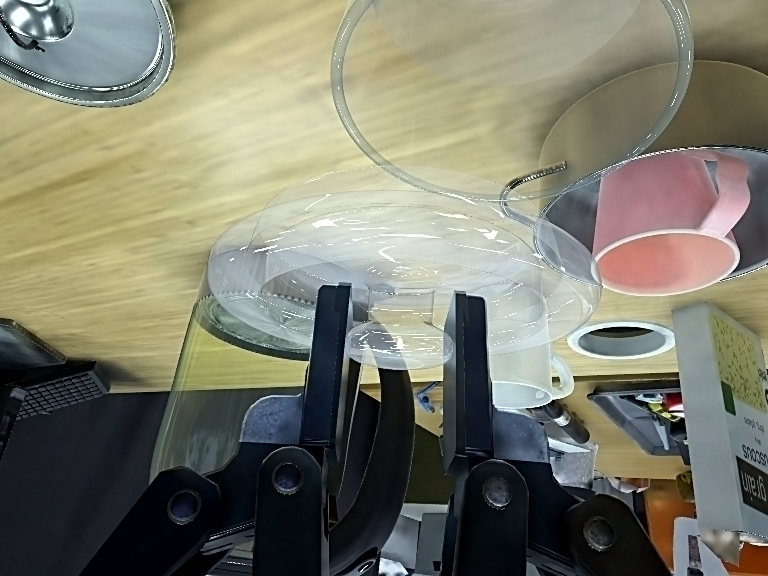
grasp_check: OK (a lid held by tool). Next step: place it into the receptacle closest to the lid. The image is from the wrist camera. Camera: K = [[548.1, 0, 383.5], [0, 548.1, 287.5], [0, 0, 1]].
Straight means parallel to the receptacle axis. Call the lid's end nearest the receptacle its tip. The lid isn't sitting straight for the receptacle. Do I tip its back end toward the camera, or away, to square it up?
Toward
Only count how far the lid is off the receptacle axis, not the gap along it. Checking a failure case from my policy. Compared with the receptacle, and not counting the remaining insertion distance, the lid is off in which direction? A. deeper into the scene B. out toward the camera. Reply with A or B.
A
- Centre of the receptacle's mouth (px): (499, 103)
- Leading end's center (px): (403, 244)
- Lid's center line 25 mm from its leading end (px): (398, 342)
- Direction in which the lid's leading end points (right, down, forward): [0.06, -0.93, 0.35]
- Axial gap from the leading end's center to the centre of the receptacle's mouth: 36.2 mm
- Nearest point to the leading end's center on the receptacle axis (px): (494, 224)
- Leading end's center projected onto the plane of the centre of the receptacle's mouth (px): (417, 132)
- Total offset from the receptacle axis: 23.8 mm
